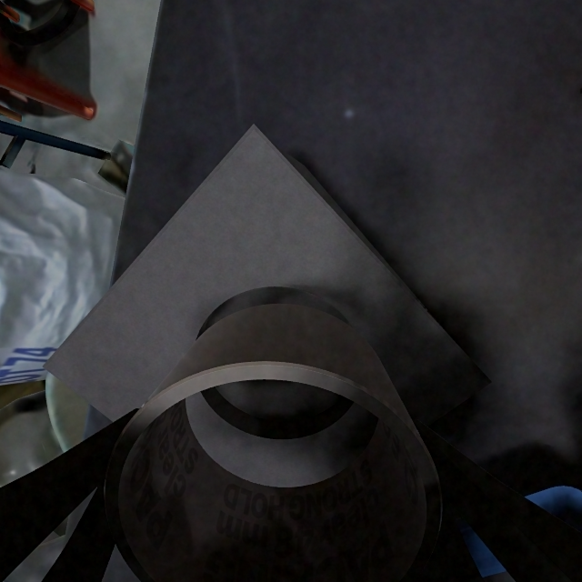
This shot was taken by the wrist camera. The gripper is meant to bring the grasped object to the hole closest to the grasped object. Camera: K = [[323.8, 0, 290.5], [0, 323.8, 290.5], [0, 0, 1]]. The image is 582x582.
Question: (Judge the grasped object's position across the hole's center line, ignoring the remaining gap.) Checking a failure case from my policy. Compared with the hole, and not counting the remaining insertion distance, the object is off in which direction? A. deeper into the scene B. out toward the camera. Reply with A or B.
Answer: B
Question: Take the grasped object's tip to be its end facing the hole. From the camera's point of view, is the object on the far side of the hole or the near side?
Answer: The near side
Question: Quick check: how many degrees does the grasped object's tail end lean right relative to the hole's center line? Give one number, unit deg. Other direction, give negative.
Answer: 1
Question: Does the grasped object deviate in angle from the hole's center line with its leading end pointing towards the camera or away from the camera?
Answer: Away
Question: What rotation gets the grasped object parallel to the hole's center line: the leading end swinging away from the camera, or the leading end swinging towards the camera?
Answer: Towards
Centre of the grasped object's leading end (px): (281, 406)
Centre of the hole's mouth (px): (277, 368)
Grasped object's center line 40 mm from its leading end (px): (273, 491)
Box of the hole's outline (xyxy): [192, 286, 363, 439]
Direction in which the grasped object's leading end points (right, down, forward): [0.03, -0.23, 0.97]
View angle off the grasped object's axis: 33°
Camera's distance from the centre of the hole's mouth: 16.6 cm
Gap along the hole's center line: 33.9 mm
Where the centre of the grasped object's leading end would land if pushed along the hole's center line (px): (287, 363)
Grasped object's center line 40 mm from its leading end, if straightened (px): (270, 498)
